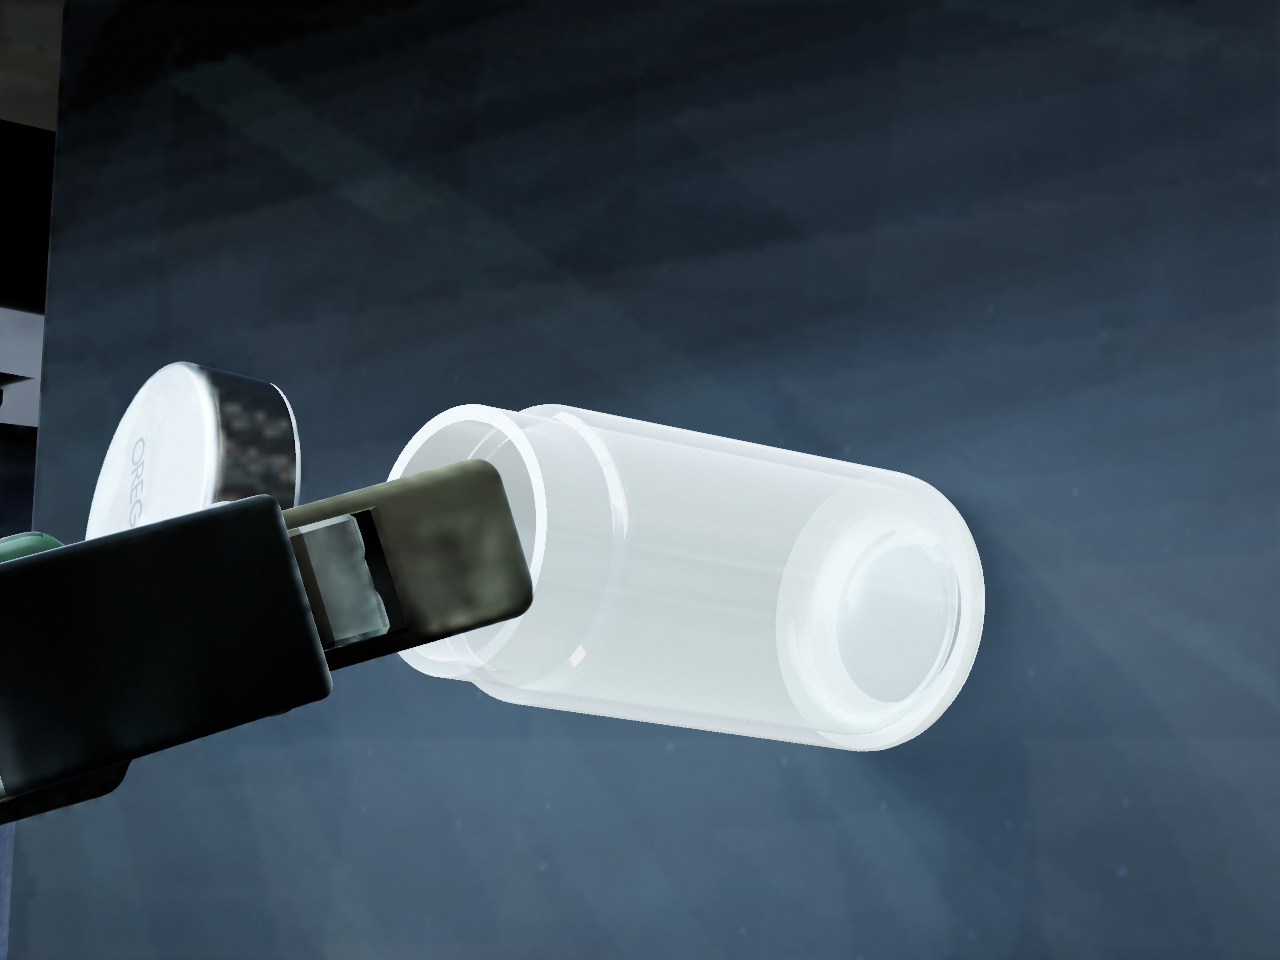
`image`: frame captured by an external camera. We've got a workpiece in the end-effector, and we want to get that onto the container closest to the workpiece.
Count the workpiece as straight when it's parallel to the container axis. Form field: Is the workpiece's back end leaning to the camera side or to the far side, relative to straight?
The back end leans 15° to the far side.
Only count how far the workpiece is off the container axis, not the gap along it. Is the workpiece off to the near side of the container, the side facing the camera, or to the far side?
far
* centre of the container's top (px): (455, 540)
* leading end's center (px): (232, 536)
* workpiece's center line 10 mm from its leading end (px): (166, 521)
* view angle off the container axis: 51°
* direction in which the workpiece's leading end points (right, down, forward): [0.87, 0.21, 0.45]
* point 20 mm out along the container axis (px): (343, 522)
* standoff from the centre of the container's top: 25.7 mm
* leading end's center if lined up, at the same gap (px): (310, 516)
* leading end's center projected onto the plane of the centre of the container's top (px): (377, 559)
